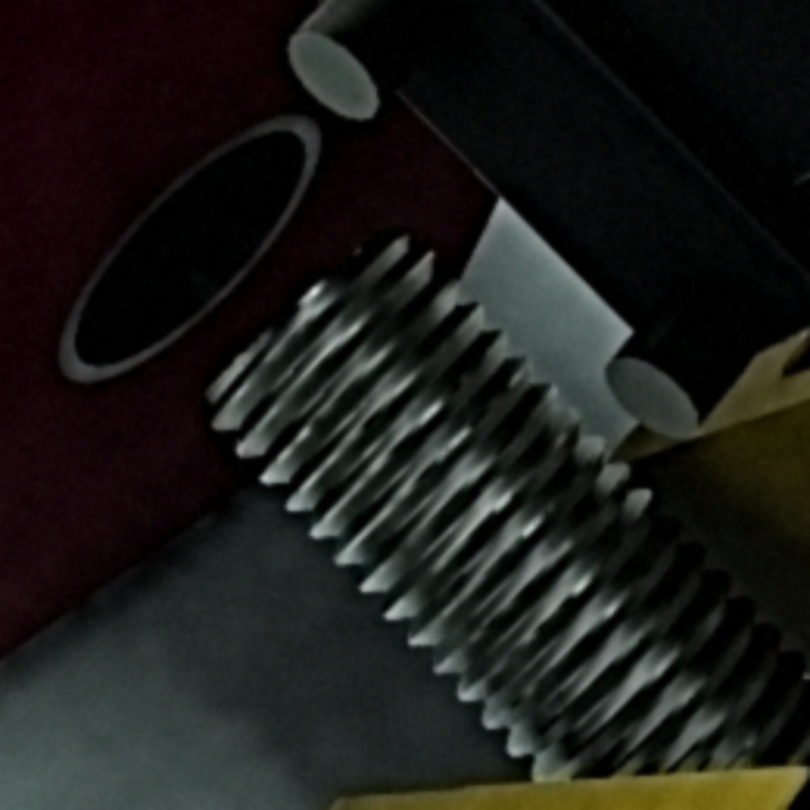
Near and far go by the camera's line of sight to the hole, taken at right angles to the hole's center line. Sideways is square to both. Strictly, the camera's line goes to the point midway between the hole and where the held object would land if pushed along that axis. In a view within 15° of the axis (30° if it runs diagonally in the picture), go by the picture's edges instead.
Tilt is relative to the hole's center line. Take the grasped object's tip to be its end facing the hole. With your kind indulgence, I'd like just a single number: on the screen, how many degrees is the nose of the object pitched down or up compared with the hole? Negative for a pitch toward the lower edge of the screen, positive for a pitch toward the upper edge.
+3.6°
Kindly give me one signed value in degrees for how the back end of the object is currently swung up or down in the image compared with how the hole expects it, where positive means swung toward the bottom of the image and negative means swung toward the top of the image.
+3.6°
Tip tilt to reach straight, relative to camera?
14.3° away from the camera.
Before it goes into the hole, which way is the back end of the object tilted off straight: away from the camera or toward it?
The back end is tilted 14.3° away from the camera.
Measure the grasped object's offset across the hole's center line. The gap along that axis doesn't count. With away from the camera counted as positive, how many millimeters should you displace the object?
1 mm
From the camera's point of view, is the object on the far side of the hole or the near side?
The near side
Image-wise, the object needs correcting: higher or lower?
Lower
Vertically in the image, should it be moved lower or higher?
Lower
